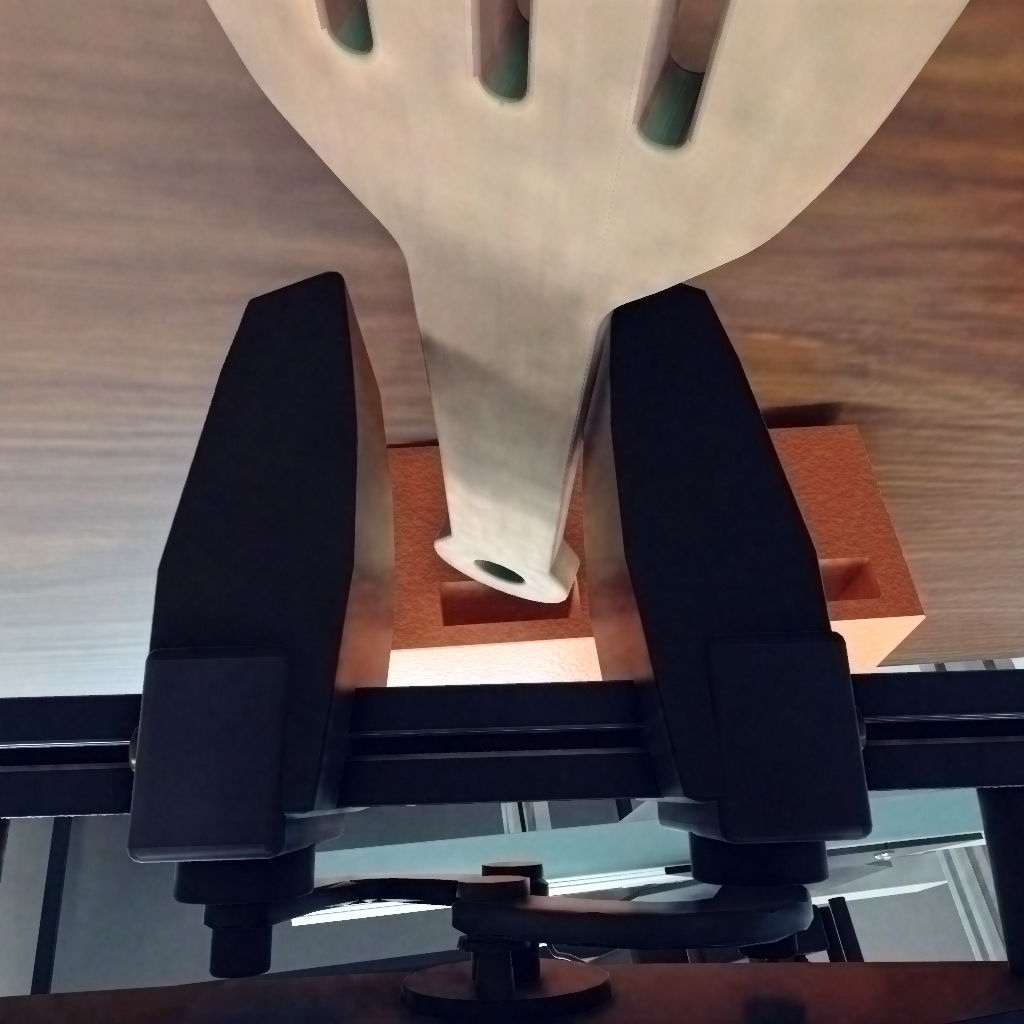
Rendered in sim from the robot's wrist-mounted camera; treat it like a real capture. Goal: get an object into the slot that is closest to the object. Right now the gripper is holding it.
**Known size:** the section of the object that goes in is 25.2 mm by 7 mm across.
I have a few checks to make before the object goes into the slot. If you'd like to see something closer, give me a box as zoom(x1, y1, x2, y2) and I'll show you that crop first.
zoom(250, 140, 800, 690)
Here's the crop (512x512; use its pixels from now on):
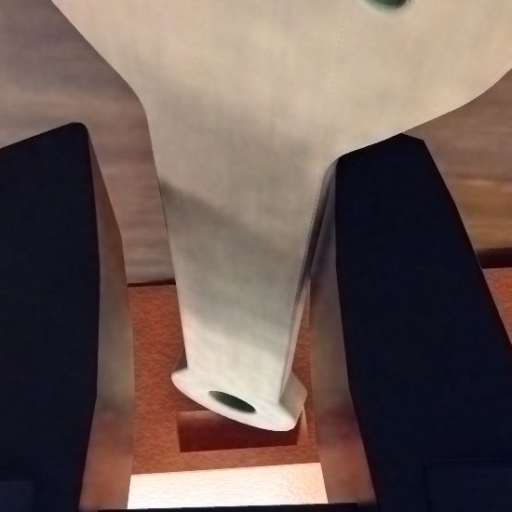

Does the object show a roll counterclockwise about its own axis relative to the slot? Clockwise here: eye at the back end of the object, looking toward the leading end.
No

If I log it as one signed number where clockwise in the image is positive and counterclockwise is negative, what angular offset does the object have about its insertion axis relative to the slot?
25.8°

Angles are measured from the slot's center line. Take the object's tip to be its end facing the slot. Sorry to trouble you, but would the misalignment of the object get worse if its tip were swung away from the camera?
Yes

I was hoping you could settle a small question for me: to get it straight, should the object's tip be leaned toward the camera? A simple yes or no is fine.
Yes

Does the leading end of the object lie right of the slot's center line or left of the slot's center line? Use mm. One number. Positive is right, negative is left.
-0.9

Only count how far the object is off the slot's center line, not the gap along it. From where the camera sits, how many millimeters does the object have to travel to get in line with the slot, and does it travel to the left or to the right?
0.9 mm, to the right

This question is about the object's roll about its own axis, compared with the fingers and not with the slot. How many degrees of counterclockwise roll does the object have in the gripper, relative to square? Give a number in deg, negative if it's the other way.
-23.1

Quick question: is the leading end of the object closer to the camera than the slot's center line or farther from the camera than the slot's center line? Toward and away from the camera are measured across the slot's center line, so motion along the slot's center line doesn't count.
Farther

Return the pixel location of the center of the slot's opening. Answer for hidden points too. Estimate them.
[241, 428]

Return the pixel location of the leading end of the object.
[238, 404]

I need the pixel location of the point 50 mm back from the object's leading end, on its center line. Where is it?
[241, 312]

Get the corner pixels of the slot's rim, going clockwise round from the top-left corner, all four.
[175, 412], [303, 404], [309, 444], [176, 452]

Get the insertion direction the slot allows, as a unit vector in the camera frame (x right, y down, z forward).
[-0.02, 0.53, 0.85]

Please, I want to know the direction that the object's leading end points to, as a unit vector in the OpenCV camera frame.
[-0.01, 0.33, 0.94]

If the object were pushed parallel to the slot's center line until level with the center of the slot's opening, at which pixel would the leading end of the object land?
[237, 420]

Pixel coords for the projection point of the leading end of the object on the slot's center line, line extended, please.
[242, 412]

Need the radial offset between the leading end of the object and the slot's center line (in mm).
1.9 mm

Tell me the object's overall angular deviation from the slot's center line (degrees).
12.2 degrees
